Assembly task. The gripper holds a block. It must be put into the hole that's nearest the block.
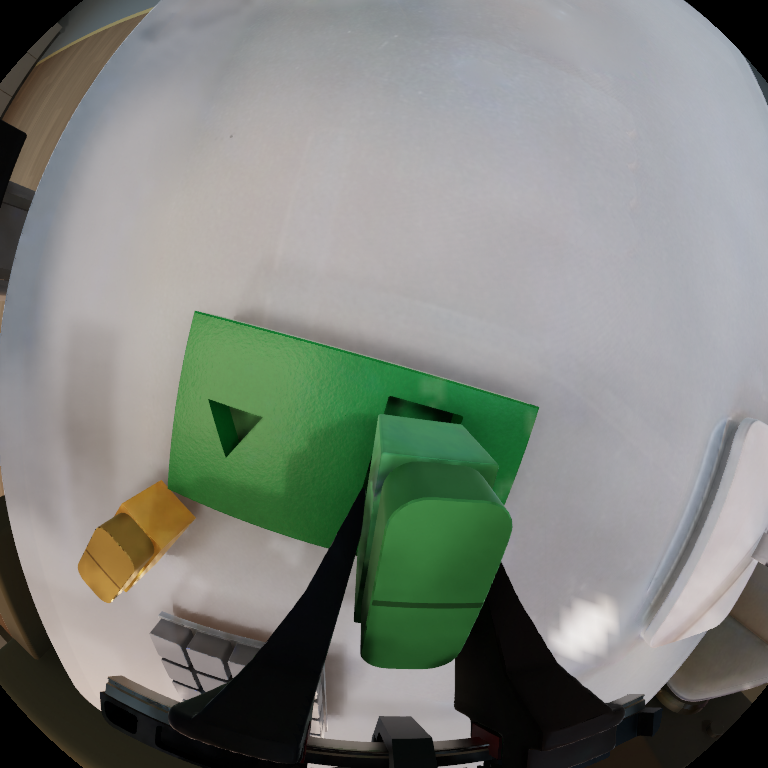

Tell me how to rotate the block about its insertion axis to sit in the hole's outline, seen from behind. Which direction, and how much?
Clockwise, 7 degrees
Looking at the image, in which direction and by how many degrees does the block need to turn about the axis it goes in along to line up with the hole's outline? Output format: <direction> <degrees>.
clockwise 7
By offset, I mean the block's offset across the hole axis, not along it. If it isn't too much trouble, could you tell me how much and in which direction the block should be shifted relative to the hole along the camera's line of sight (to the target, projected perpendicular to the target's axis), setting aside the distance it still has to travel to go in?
2.4 mm toward the camera
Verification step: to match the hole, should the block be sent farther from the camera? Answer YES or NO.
NO
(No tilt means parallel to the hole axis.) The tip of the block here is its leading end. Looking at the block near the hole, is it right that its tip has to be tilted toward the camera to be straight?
No
